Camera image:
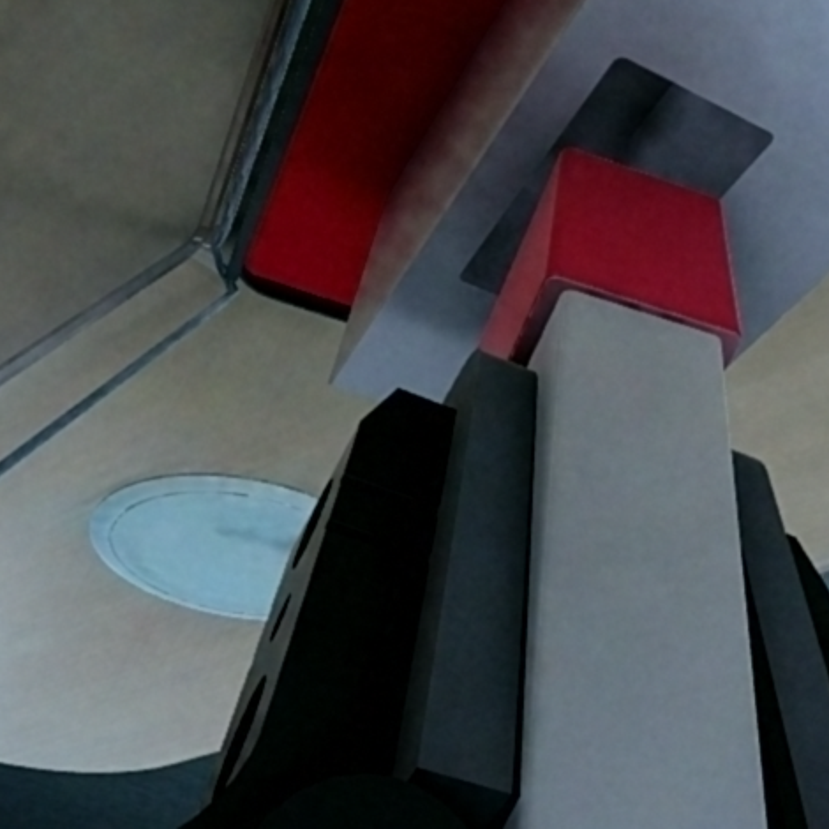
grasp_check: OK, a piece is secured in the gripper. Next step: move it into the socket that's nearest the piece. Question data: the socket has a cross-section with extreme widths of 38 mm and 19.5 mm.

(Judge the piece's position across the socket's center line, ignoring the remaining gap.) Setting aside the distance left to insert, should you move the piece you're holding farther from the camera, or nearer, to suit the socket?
Nearer
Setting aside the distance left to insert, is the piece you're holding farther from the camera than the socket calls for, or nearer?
Farther
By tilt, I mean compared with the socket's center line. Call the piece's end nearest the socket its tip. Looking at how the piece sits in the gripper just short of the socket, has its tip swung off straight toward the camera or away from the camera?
Its tip has swung 9° away from the camera.
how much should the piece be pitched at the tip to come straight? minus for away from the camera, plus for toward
+9°
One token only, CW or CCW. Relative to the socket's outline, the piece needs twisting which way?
CW
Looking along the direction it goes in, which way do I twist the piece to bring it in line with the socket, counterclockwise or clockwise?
Twist it 9° clockwise.
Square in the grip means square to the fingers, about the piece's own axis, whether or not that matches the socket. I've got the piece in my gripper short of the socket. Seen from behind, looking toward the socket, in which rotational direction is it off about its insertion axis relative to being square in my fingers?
Counter-clockwise
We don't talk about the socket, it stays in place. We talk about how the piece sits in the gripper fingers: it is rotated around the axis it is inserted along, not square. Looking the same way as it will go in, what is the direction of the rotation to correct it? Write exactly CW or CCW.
CW
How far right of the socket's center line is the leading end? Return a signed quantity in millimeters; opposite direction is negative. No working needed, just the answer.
-2.0
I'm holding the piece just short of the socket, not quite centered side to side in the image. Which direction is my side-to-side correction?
Rightward.
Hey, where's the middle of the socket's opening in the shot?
(606, 212)
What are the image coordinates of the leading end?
(583, 299)
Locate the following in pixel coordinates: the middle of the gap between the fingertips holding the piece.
(570, 537)
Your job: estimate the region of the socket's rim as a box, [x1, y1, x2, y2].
[456, 53, 777, 334]
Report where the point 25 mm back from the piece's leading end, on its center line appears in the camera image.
(572, 473)
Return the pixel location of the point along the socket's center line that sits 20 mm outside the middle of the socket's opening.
(599, 354)
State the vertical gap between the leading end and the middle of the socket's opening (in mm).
4.9 mm
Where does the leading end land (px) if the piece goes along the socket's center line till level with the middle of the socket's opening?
(585, 268)
